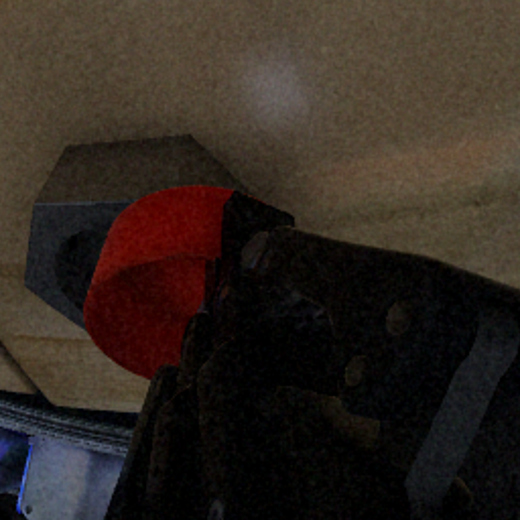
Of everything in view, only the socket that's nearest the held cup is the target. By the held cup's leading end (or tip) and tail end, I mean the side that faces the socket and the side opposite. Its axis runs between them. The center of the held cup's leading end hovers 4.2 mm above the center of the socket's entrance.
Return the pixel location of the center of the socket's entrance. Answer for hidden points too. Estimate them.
(138, 289)
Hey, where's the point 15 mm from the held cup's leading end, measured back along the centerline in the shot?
(201, 287)
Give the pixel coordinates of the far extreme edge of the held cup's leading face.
(187, 313)
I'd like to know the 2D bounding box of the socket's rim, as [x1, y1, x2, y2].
[54, 226, 227, 339]
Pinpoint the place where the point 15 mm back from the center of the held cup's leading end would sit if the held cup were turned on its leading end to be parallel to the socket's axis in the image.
(198, 288)
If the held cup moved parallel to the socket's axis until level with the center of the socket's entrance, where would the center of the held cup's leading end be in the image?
(205, 248)
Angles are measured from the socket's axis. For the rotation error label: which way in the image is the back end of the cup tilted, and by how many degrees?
Right, 4°
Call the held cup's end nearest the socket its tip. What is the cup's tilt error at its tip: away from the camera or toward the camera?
The tip is off by 2° away from the camera.
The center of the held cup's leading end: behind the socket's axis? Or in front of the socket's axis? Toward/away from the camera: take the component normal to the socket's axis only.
In front
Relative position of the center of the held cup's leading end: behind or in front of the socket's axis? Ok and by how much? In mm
34 mm in front
